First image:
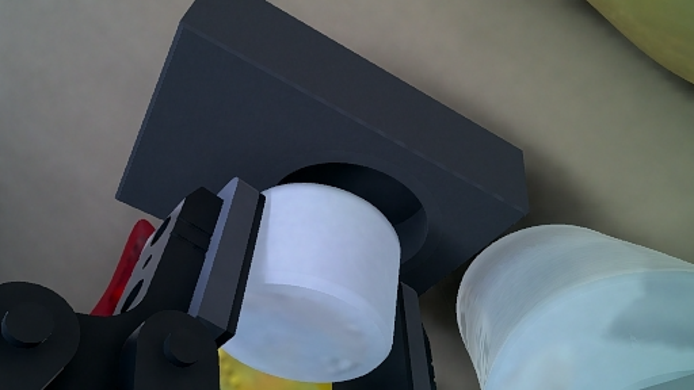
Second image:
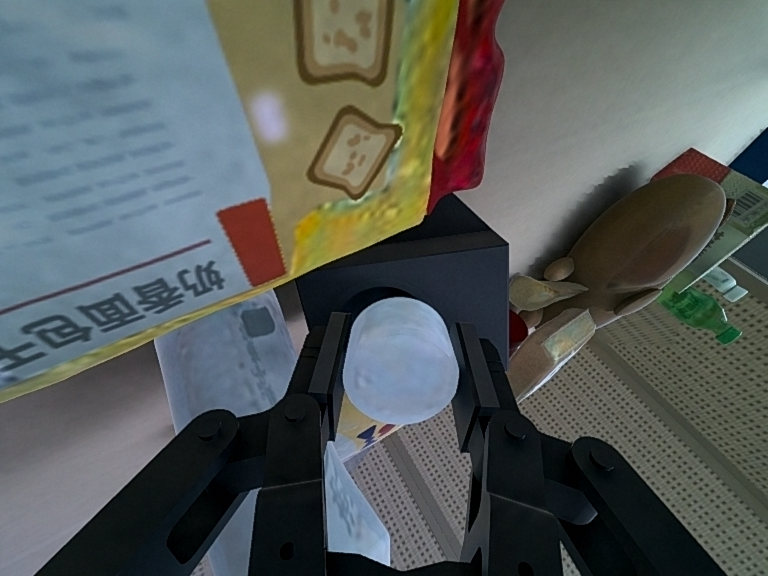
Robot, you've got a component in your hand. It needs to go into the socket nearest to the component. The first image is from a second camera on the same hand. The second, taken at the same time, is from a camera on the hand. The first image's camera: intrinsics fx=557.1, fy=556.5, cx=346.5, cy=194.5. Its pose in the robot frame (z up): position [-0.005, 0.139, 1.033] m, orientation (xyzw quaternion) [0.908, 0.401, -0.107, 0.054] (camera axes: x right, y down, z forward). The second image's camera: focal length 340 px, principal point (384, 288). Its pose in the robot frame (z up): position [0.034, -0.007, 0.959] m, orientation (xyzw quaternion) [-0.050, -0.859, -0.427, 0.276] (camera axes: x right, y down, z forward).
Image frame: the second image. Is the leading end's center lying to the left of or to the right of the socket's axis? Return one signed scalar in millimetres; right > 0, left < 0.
6.0
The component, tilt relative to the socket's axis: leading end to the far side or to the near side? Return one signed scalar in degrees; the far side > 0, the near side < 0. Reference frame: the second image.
0
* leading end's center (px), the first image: (317, 241)
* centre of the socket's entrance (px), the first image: (346, 223)
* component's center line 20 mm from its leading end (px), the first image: (299, 317)
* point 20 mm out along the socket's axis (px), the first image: (332, 292)
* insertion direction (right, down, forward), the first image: [0.14, -0.70, 0.70]
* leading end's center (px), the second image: (398, 339)
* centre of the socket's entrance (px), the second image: (383, 330)
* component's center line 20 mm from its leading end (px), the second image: (400, 372)
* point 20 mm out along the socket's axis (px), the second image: (382, 358)
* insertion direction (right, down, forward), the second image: [0.01, -0.40, 0.92]
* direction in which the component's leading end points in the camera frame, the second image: [0.01, -0.40, 0.92]
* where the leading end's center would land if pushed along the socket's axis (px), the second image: (397, 328)
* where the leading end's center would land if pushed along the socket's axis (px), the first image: (324, 212)
